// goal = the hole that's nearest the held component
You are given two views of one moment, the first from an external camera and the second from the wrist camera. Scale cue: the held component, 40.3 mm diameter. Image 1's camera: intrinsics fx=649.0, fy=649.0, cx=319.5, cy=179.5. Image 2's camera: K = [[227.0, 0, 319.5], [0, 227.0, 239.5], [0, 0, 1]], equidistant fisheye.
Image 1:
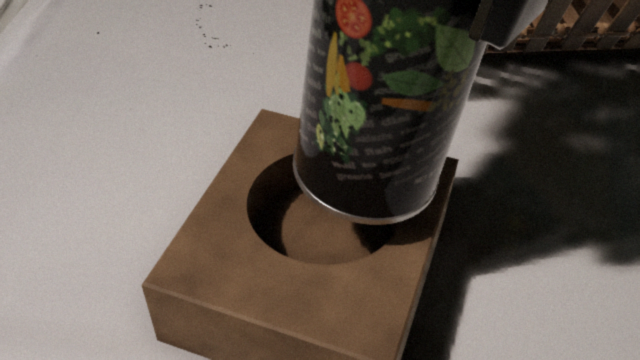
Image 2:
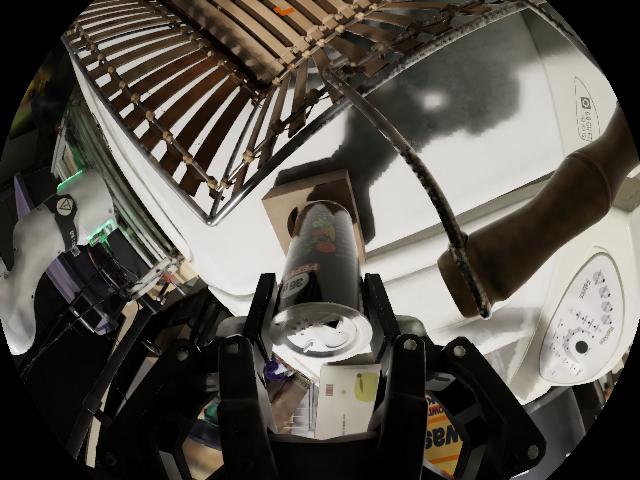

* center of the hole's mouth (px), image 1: (324, 202)
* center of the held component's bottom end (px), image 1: (365, 168)
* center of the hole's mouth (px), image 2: (315, 227)
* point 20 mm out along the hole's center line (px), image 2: (311, 241)
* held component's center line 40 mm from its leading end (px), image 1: (393, 49)
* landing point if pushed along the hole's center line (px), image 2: (325, 218)
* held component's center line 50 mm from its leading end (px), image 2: (322, 271)
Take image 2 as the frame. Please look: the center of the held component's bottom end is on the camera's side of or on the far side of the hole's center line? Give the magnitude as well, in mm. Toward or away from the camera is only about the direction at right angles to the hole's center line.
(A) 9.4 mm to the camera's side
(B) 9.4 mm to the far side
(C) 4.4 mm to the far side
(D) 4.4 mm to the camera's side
A
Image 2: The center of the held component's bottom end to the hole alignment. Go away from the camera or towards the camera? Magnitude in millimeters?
away, 9.4 mm
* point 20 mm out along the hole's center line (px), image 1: (326, 151)
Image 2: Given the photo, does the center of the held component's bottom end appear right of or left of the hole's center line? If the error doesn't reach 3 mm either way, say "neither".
right
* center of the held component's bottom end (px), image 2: (323, 226)
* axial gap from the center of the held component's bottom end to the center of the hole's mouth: 11.7 mm
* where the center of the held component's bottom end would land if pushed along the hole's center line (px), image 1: (362, 197)
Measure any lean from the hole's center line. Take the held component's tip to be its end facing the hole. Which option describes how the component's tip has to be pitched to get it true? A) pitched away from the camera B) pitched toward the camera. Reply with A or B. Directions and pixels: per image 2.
B
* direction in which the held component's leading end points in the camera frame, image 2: [0.03, -0.51, 0.86]
